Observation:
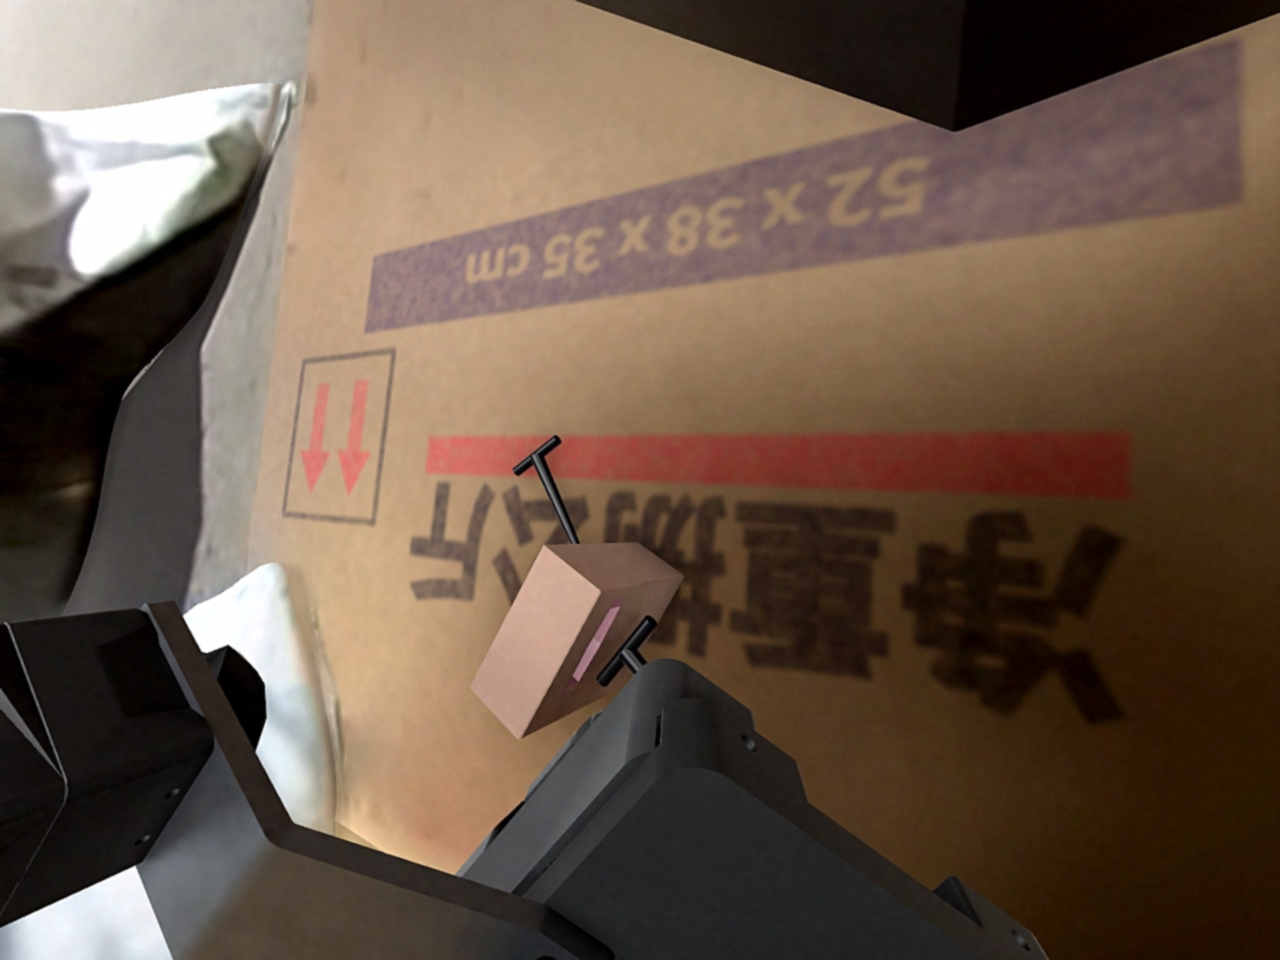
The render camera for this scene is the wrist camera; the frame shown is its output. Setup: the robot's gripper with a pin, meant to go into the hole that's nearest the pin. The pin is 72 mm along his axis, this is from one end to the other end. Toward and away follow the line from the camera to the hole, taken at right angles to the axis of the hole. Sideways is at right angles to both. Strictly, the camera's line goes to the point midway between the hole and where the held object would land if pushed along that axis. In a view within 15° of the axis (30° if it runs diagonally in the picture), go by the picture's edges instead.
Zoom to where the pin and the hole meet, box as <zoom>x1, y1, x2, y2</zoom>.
<zoom>510, 530, 690, 710</zoom>
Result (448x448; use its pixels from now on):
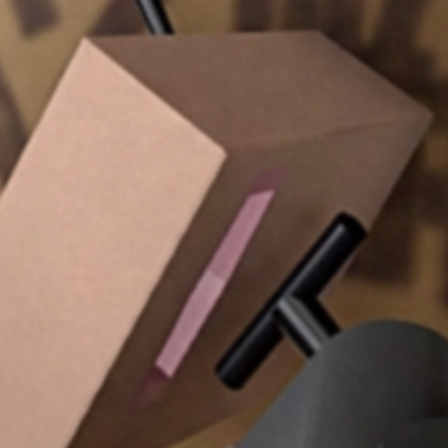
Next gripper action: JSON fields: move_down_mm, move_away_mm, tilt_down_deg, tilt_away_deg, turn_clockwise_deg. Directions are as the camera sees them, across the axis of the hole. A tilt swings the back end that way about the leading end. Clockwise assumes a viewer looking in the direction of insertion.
{"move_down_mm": 5.9, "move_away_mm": -4.1, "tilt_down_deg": -10, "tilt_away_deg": 0, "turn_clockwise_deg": 0}
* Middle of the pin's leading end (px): (278, 288)
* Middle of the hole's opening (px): (208, 289)
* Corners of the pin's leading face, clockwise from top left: (332, 212), (348, 210), (228, 359), (209, 364)
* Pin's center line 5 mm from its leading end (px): (302, 317)
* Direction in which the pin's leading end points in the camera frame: [-0.63, -0.61, 0.48]
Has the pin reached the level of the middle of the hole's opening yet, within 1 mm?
No
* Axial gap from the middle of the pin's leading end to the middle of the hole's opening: 6.0 mm
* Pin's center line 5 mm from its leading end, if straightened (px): (306, 312)
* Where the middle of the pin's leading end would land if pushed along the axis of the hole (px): (245, 260)
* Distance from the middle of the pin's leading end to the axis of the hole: 7.2 mm
